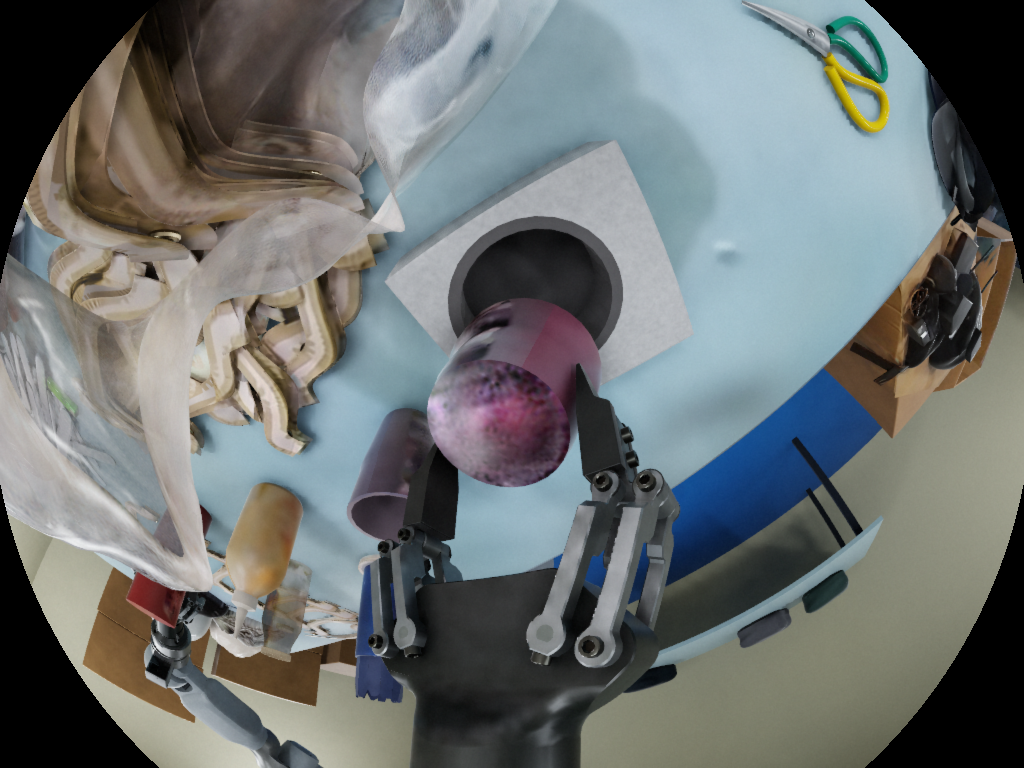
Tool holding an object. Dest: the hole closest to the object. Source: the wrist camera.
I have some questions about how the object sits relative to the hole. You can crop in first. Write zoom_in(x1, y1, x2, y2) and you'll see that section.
zoom_in(340, 140, 770, 570)
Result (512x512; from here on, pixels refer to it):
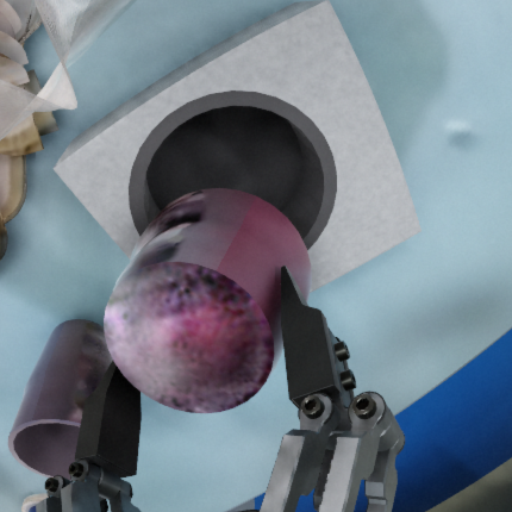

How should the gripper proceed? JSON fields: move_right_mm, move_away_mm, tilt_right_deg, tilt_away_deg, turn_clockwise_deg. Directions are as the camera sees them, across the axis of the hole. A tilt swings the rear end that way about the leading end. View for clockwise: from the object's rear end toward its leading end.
{"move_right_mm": 16.6, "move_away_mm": -29.4, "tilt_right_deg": 16, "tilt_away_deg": 15, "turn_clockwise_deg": 0}
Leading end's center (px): (222, 275)
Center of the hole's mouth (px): (236, 196)
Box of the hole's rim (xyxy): [143, 106, 324, 273]
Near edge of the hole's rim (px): (211, 109)
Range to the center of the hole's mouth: 19.8 cm
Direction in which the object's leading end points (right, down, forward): [0.25, -0.42, 0.87]
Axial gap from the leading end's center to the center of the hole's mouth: 15.9 mm
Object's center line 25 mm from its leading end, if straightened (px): (229, 309)
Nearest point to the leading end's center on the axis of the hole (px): (242, 211)
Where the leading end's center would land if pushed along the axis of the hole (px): (218, 258)
